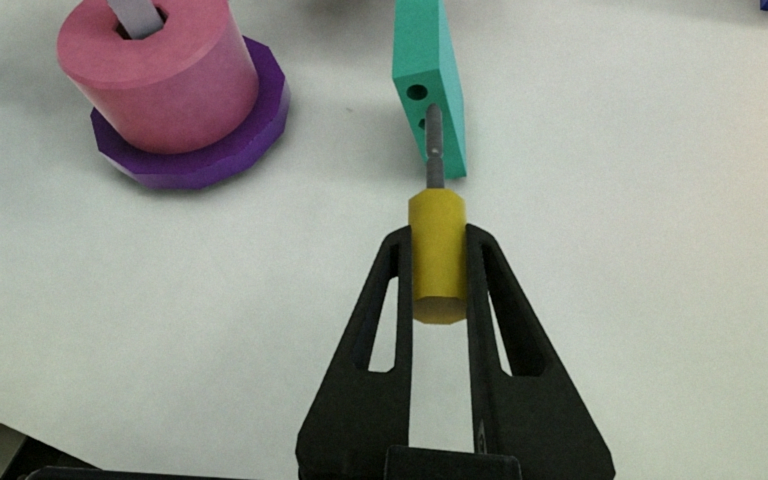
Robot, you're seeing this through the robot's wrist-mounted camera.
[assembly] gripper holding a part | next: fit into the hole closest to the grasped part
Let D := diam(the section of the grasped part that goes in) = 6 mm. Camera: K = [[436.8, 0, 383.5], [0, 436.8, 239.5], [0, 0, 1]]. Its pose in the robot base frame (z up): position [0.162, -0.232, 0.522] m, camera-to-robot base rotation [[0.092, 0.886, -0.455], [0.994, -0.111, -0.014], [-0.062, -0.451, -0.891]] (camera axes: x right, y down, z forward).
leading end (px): [433, 106]
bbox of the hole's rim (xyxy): [406, 84, 427, 100]
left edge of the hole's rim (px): [406, 92]
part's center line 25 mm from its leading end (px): [434, 154]

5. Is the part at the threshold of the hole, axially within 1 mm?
no
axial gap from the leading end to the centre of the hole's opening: 7.2 mm
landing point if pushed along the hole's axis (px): [433, 91]

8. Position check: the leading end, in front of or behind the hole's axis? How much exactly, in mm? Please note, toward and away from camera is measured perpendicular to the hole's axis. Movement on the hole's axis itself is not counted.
0.2 mm in front

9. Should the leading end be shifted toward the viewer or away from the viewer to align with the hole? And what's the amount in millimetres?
0.2 mm away

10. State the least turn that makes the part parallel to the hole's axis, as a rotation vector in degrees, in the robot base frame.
[1, 8, -1]

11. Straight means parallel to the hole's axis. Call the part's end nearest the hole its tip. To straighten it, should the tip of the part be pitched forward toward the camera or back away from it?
The tip should be pitched forward toward the camera.

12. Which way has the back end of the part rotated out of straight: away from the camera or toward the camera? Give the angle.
Toward the camera, 8°

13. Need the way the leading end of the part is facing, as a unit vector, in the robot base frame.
[-0.98, 0.13, -0.14]

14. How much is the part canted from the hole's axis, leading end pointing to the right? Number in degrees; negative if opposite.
-1

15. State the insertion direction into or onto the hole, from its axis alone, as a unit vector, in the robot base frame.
[-0.99, 0.14, 0.00]

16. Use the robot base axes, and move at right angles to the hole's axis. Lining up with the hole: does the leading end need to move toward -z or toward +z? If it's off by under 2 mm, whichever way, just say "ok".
ok

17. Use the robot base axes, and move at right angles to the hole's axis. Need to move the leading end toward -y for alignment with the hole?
yes
